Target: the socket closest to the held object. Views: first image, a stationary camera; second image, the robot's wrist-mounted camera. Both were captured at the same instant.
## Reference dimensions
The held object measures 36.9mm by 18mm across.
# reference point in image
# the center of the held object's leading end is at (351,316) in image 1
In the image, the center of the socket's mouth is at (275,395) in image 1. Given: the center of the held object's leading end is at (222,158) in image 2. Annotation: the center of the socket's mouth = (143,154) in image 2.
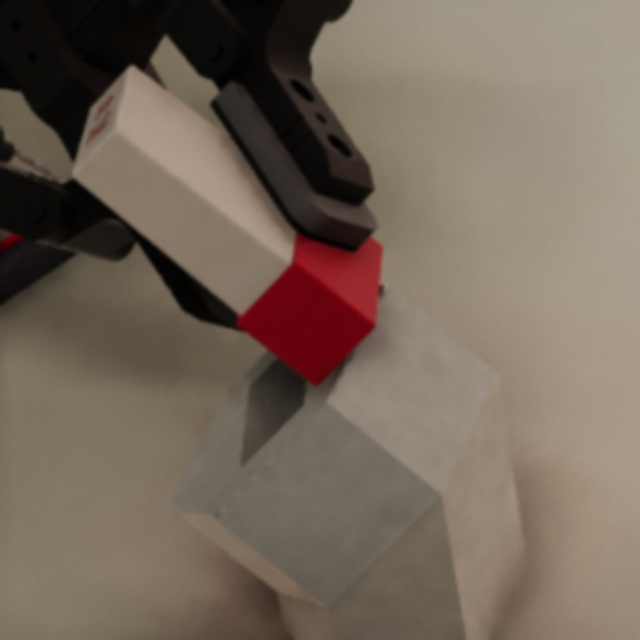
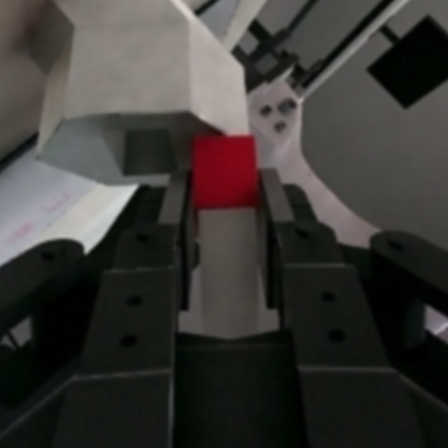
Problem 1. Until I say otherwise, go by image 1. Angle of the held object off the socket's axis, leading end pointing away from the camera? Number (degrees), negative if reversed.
0

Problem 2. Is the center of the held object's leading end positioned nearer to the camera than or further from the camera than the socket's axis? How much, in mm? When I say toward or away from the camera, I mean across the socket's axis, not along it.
nearer, 12 mm

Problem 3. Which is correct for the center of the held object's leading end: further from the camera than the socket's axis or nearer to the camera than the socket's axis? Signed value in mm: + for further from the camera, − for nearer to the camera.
-12

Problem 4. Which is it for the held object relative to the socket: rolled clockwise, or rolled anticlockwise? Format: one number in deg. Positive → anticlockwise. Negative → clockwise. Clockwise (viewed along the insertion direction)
-2

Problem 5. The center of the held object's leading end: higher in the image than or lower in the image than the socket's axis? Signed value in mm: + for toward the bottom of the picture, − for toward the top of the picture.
-22

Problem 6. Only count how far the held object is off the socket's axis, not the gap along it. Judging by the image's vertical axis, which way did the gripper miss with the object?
Up

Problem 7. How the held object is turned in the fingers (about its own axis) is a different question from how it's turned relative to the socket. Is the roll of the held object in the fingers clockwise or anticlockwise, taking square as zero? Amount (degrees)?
clockwise, 1 deg

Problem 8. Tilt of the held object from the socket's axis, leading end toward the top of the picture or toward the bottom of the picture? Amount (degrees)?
up, 1 deg
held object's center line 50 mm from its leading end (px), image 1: (156,161)
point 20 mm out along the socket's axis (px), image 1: (200,334)
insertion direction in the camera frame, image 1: [0.73, 0.62, 0.29]
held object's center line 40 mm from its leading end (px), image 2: (227,296)
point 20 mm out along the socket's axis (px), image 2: (141,219)
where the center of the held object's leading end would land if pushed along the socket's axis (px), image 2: (221,154)
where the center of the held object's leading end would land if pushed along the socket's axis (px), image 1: (356,320)
